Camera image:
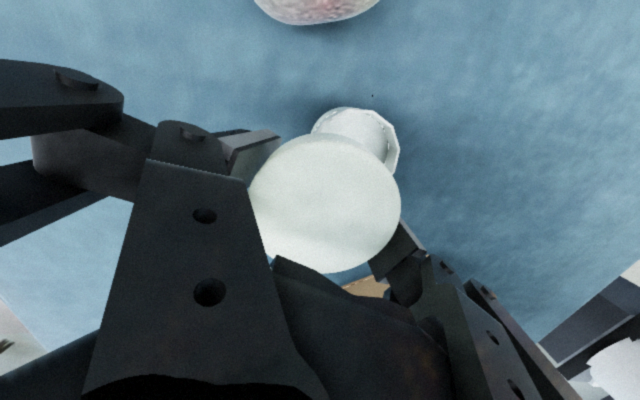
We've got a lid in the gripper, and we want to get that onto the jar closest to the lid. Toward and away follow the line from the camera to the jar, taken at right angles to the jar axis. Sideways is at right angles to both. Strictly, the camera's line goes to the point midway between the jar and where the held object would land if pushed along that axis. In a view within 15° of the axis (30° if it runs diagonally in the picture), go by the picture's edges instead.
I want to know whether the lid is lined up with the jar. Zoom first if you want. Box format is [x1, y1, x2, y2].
[220, 40, 530, 350]
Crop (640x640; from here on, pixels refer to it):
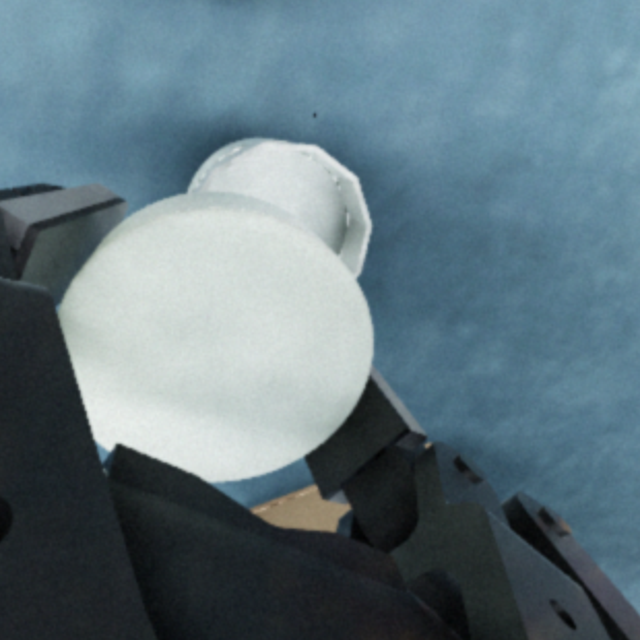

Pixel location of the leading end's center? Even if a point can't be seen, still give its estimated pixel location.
[211, 328]

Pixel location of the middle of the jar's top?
[276, 246]

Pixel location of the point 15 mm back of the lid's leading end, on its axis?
[213, 369]

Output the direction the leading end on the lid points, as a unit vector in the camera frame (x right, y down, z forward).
[-0.02, -0.47, 0.88]

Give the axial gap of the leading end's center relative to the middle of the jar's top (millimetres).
33.9 mm
